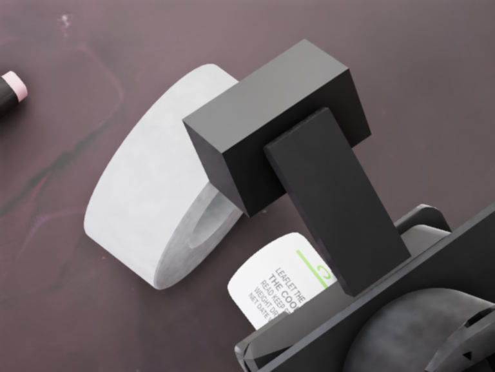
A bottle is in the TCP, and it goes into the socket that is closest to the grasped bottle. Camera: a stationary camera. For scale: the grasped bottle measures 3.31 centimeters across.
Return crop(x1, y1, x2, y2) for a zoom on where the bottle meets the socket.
crop(120, 100, 380, 360)
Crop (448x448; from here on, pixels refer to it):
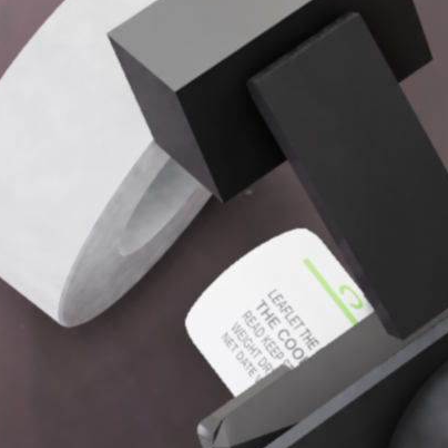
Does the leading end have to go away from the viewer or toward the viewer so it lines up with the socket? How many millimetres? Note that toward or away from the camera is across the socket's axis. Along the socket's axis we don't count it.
away, 6.3 mm
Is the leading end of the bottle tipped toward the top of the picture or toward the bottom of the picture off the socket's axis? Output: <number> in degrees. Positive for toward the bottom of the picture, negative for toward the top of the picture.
-14
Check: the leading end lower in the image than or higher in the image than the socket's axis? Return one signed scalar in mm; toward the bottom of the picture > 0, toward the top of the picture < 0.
7.4
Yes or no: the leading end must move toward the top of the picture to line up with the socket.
yes
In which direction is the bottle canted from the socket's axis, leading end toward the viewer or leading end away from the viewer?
away
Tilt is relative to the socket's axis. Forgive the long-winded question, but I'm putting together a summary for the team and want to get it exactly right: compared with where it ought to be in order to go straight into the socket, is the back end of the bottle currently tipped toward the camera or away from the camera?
Toward
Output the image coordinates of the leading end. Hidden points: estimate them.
(245, 276)
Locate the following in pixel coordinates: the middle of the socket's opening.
(178, 180)
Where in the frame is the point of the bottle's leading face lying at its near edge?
(229, 262)
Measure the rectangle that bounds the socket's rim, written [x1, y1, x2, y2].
[119, 104, 236, 255]
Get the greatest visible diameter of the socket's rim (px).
187 px
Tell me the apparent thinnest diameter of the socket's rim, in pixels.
39 px
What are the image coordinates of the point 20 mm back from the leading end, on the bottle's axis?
(304, 352)
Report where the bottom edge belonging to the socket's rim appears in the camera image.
(121, 255)
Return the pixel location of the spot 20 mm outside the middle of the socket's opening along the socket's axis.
(253, 237)
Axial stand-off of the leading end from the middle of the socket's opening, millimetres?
24.5 mm
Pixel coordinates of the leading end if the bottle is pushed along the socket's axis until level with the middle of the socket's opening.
(151, 204)
